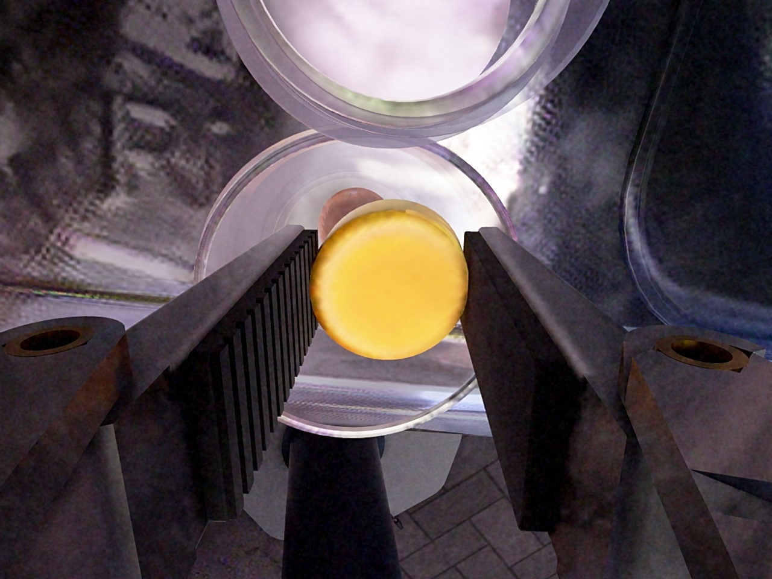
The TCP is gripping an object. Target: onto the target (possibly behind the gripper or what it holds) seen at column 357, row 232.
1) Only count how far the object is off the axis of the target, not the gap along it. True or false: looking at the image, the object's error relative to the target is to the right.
True
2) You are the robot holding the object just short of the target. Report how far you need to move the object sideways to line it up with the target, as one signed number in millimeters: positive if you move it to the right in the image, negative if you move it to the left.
-3 mm
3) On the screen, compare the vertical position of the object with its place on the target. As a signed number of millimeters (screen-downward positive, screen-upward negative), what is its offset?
-3 mm
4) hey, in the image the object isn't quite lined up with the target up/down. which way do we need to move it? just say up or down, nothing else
down
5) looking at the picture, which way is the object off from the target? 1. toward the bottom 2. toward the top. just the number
2
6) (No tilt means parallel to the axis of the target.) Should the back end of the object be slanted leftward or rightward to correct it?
It should be slanted rightward.
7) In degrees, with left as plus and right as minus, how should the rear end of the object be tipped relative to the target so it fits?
-8.4°
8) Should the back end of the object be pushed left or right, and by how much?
Right, 8.4°
